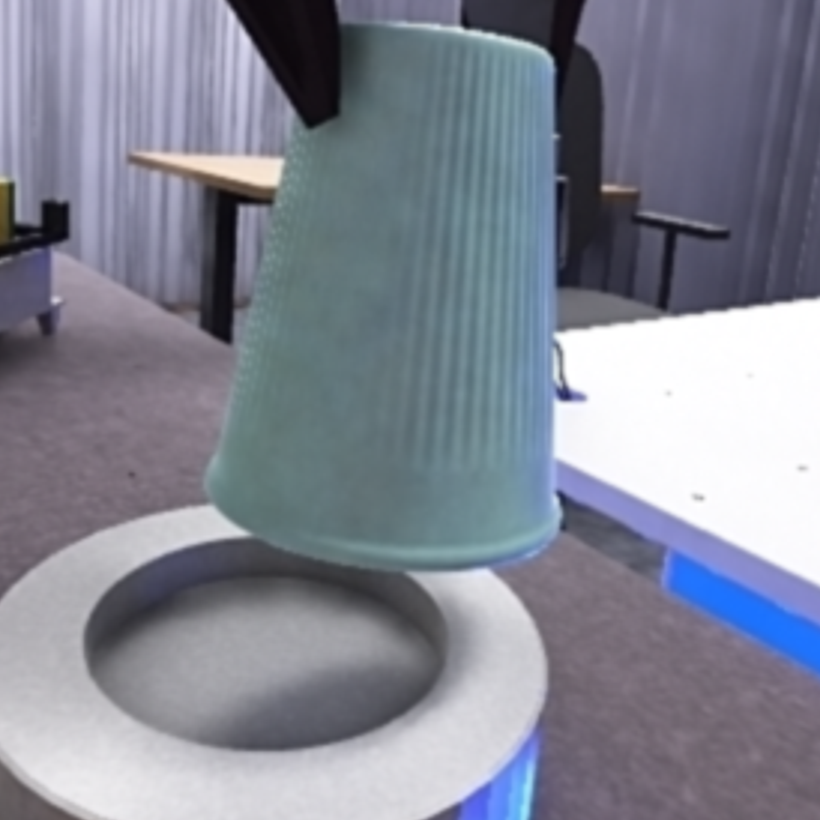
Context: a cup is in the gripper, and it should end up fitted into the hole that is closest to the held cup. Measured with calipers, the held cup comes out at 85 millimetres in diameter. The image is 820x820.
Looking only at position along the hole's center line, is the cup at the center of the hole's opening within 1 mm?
No
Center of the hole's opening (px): (271, 622)
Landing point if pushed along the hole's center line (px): (372, 618)
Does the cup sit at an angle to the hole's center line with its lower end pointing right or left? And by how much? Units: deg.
2° left
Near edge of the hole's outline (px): (249, 751)
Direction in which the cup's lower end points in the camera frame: [-0.11, 0.99, 0.12]
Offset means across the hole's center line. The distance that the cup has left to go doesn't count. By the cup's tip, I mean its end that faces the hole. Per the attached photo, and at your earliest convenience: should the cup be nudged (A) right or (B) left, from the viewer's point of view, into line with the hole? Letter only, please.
B
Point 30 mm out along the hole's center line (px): (278, 508)
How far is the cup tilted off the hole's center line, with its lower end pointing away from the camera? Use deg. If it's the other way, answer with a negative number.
-4
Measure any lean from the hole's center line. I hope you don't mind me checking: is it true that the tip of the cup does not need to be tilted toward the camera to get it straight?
Yes
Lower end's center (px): (382, 493)
